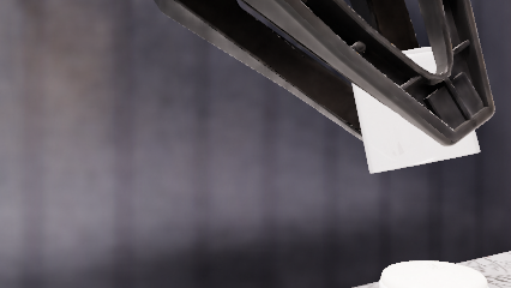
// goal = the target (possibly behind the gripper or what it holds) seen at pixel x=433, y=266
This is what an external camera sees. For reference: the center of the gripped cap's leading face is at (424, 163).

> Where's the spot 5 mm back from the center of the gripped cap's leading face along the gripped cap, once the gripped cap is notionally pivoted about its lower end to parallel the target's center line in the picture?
(424, 141)
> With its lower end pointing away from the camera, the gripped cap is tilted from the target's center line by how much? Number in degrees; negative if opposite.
-7.5
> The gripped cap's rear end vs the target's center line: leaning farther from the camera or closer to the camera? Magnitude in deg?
7.5° farther
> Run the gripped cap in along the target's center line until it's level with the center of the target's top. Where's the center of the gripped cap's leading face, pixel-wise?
(424, 253)
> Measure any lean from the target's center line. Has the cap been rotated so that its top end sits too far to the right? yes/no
no
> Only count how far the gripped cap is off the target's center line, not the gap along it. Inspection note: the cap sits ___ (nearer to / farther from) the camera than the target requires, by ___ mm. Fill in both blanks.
Farther from, 11 mm
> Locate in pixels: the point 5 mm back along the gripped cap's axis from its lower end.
(419, 142)
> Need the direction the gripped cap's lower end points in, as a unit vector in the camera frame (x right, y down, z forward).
[0.18, 0.97, -0.18]
